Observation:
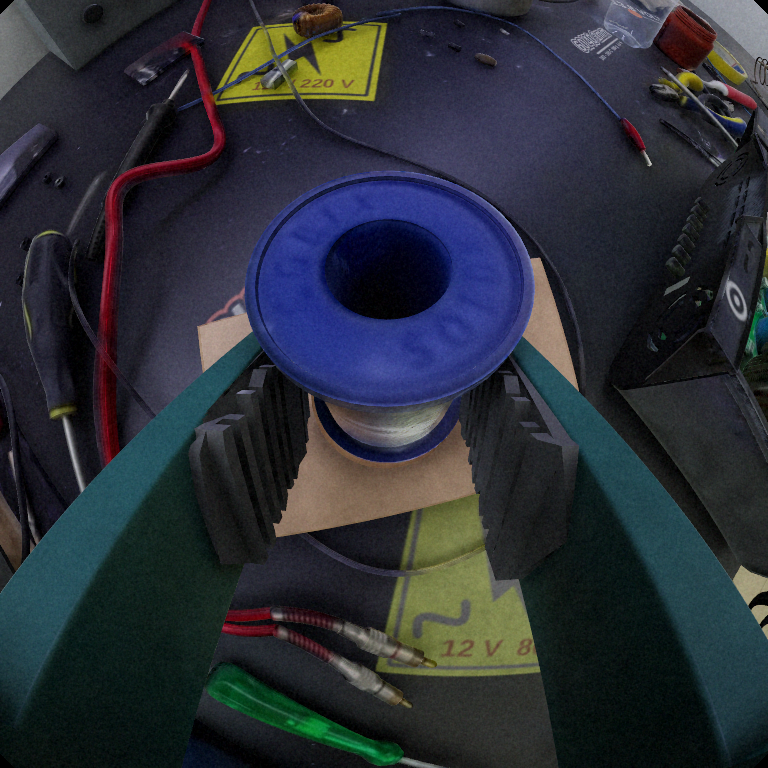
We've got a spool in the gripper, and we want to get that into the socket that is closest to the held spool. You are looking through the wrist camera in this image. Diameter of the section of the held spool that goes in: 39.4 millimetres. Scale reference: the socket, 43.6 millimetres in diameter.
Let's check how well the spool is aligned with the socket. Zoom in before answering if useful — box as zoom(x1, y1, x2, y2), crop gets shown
zoom(160, 180, 520, 540)
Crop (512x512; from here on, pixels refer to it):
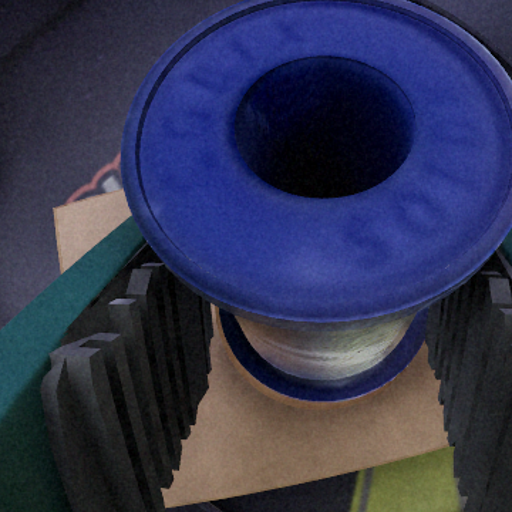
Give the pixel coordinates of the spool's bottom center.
(325, 297)
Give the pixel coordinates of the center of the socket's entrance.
(322, 302)
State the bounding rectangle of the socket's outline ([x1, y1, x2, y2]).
[215, 197, 429, 409]
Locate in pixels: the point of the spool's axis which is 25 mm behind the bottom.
(325, 239)
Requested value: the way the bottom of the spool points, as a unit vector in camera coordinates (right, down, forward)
[0.02, 0.34, 0.94]
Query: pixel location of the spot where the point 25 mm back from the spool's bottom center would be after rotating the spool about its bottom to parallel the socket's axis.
(335, 281)
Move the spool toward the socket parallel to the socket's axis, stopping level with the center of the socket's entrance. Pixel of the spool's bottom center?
(323, 301)
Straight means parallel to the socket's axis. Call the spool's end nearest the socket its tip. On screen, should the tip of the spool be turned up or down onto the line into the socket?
up
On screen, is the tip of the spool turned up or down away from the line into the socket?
down
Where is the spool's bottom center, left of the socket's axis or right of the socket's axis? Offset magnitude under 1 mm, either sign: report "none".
none
